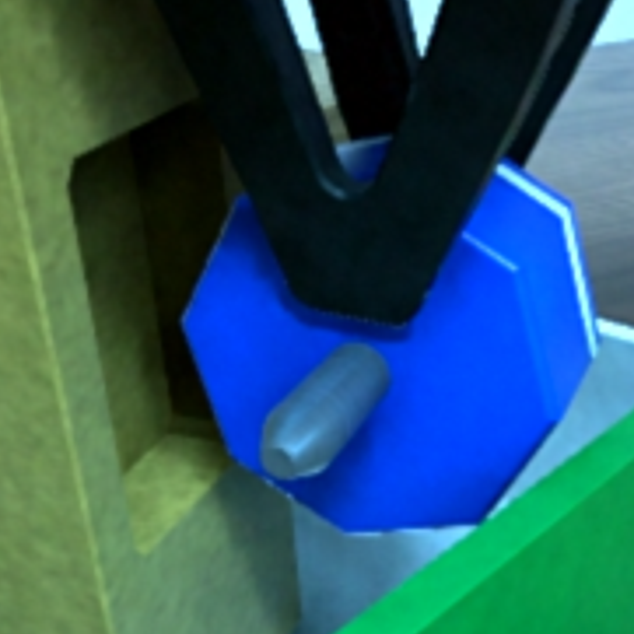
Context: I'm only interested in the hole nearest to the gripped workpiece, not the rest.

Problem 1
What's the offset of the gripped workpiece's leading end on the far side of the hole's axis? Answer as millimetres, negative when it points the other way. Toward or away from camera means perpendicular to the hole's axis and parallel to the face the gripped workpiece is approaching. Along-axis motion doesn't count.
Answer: 13.8
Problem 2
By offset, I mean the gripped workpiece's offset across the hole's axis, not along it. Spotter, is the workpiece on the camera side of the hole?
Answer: No
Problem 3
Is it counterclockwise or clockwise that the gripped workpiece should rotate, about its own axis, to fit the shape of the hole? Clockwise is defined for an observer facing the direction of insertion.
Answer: counterclockwise
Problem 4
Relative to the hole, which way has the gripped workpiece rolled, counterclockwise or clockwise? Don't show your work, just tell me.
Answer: clockwise
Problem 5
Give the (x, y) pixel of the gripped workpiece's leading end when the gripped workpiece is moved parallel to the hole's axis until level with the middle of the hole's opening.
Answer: (225, 352)
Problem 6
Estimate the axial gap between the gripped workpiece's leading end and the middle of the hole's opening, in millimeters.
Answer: 3.2 mm
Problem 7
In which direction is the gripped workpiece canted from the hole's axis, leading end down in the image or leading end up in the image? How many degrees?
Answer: down, 14.4°
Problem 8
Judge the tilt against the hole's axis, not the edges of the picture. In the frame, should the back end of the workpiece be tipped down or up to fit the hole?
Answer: down
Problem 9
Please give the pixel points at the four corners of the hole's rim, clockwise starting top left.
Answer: (62, 162), (213, 88), (252, 441), (138, 564)
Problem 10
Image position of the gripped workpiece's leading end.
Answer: (247, 355)
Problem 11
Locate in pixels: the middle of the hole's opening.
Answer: (175, 328)
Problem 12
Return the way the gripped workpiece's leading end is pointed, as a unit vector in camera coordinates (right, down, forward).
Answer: [-0.90, 0.08, 0.42]
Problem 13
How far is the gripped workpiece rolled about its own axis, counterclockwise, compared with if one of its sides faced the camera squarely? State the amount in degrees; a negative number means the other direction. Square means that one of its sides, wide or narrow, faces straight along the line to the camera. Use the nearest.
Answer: 18.0
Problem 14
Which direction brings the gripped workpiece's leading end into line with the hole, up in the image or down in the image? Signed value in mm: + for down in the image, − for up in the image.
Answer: -2.1
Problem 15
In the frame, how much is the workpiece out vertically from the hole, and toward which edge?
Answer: 2.1 mm, toward the bottom edge
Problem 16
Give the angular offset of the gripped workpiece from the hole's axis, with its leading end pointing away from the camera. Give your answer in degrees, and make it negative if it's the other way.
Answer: 6.5
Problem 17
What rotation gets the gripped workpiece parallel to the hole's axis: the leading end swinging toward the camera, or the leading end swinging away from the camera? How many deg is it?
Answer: toward, 6.5°
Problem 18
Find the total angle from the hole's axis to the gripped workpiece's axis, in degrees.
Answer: 15.8°
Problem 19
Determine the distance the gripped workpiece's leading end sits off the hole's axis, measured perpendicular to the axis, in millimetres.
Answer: 14.0 mm
